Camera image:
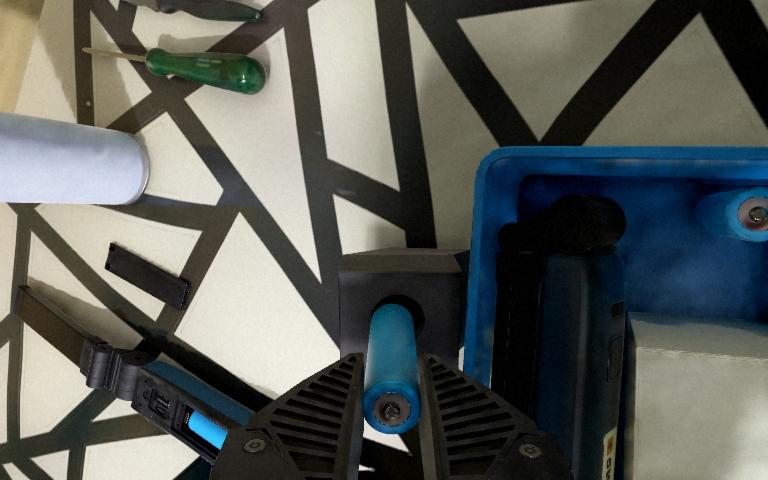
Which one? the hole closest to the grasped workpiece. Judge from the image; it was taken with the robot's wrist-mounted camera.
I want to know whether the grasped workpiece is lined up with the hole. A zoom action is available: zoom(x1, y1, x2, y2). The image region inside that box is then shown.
zoom(310, 260, 470, 420)
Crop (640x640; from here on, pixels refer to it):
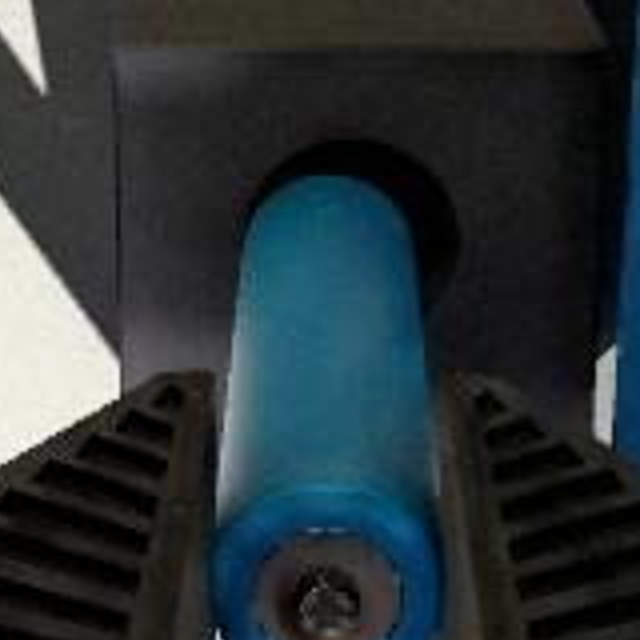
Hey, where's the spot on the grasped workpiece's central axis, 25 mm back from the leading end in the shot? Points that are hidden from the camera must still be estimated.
(327, 355)
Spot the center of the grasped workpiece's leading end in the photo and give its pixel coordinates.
(328, 252)
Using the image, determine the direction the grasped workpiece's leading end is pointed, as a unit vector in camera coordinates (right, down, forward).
[0.02, -0.24, 0.97]
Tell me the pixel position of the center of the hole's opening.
(350, 242)
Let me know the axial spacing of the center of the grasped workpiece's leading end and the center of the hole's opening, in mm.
1
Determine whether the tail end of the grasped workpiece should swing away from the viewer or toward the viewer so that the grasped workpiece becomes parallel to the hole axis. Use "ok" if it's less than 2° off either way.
ok
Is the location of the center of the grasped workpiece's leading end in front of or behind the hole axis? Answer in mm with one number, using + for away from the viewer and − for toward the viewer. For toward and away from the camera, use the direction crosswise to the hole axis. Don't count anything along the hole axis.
0
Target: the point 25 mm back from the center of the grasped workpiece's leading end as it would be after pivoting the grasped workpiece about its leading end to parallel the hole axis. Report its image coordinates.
(332, 354)
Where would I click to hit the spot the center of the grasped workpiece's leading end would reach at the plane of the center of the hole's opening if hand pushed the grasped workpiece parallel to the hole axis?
(328, 247)
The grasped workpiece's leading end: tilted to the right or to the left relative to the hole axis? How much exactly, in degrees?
1° right
